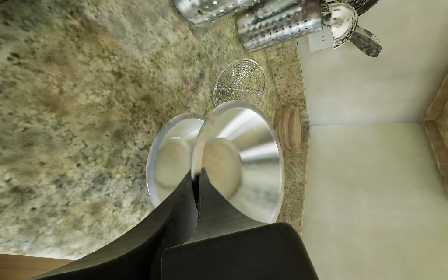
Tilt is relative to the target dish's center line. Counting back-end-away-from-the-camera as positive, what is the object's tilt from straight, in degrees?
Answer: -12 degrees

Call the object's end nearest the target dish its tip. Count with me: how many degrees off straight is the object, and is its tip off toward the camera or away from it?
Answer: 12 degrees, away from the camera.

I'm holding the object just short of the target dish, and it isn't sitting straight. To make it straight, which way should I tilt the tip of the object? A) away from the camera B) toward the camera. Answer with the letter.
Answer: B

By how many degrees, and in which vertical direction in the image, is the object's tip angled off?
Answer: 5° down
